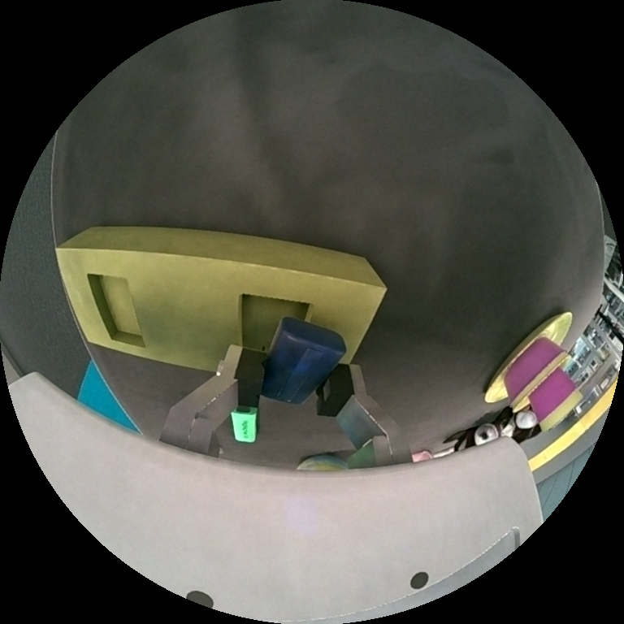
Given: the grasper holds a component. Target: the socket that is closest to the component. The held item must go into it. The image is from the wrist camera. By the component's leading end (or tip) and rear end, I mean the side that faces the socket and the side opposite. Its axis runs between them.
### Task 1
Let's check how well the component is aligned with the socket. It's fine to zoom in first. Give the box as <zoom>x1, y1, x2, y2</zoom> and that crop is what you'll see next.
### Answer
<zoom>210, 220, 410, 420</zoom>
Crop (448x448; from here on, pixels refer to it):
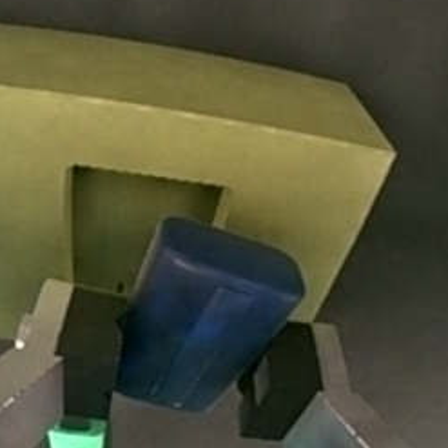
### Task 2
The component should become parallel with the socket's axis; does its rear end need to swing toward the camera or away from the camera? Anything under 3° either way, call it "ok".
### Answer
away
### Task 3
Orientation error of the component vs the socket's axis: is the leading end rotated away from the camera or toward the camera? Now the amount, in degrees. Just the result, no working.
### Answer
away, 4°
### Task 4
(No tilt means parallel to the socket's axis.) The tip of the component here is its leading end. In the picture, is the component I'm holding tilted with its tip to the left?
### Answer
No
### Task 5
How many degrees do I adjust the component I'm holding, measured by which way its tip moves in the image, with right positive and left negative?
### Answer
-4°
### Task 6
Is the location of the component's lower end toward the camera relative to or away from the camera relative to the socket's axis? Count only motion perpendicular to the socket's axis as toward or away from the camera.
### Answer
away
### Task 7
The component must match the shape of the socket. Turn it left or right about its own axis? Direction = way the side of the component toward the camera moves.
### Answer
left
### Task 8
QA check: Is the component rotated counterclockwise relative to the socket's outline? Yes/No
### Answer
No
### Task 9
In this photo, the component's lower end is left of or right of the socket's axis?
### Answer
right
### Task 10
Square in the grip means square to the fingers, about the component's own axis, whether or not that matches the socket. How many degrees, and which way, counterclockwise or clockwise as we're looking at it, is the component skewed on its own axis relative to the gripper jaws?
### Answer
9 degrees clockwise
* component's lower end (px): [192, 303]
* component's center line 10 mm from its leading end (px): [191, 343]
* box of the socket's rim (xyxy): [62, 162, 235, 340]
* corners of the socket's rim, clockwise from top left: [65, 162], [235, 187], [189, 340], [62, 325]
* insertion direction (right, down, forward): [-0.09, -0.60, 0.80]
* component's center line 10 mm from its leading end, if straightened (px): [194, 345]
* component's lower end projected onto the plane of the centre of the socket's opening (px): [191, 282]
